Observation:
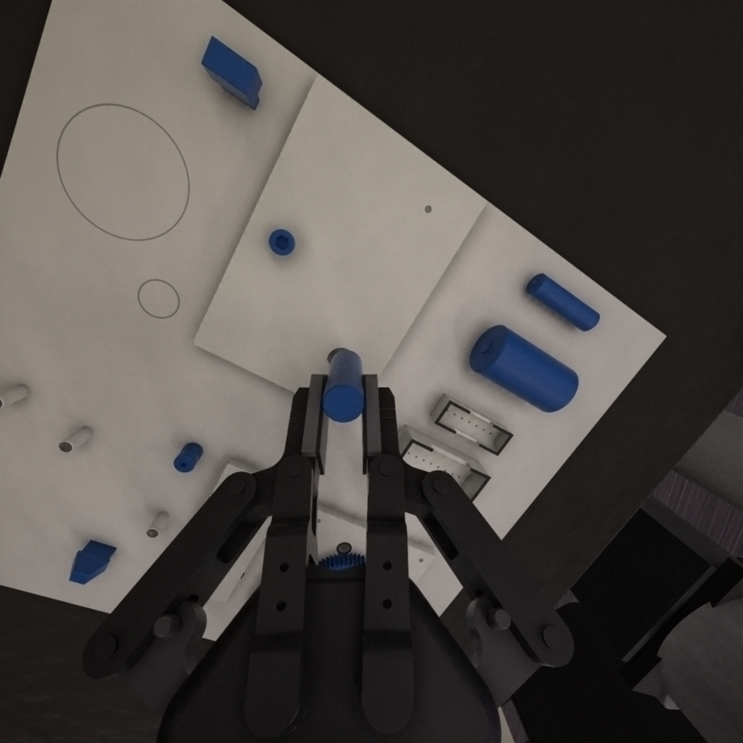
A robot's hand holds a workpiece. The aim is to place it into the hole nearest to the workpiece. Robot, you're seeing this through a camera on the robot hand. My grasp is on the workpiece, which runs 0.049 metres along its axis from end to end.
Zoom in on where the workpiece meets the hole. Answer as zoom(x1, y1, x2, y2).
zoom(290, 310, 410, 430)
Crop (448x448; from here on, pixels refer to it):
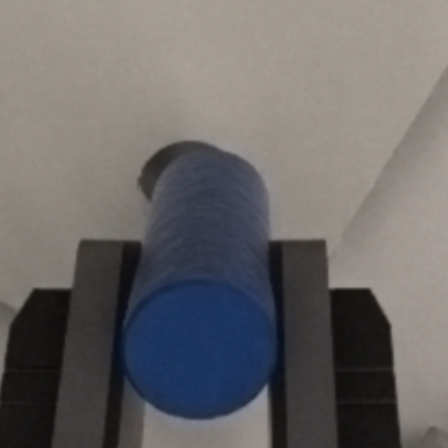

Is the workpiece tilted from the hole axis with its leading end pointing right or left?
Right

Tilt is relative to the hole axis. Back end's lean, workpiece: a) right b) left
b

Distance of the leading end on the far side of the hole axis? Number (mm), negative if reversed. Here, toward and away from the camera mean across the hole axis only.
-7

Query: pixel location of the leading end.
[211, 203]

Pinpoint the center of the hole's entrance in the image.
[190, 192]

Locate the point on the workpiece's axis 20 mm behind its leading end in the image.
[206, 254]

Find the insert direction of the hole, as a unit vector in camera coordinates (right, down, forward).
[-0.12, -0.32, 0.94]

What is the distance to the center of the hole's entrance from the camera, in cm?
21.0 cm

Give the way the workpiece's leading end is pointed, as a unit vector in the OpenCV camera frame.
[-0.04, -0.33, 0.94]

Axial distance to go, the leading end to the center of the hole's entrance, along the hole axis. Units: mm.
30 mm

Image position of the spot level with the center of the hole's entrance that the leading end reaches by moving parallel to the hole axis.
[201, 146]

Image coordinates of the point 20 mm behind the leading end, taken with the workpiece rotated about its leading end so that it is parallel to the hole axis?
[219, 252]
